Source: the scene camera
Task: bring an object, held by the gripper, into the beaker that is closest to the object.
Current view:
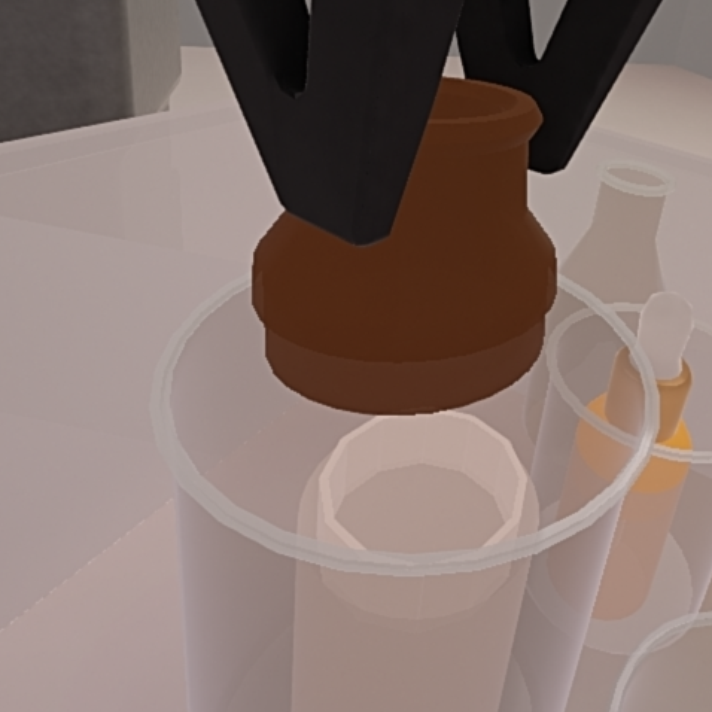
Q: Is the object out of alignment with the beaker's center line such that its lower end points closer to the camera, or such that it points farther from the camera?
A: Closer
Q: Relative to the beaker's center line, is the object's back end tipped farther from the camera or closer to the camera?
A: Farther
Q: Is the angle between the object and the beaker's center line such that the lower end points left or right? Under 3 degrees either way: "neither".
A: Right
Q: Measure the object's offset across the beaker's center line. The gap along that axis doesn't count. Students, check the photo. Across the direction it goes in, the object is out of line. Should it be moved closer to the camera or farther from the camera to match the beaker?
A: Farther
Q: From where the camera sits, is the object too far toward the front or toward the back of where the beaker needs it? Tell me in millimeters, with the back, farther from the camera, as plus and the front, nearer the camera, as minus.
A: -3.0 mm
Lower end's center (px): [410, 327]
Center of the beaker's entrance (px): [427, 348]
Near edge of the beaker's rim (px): [409, 551]
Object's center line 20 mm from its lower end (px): [412, 197]
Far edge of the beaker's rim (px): [436, 243]
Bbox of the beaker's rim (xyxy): [167, 242, 647, 549]
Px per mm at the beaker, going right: 6.7
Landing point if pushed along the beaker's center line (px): [407, 359]
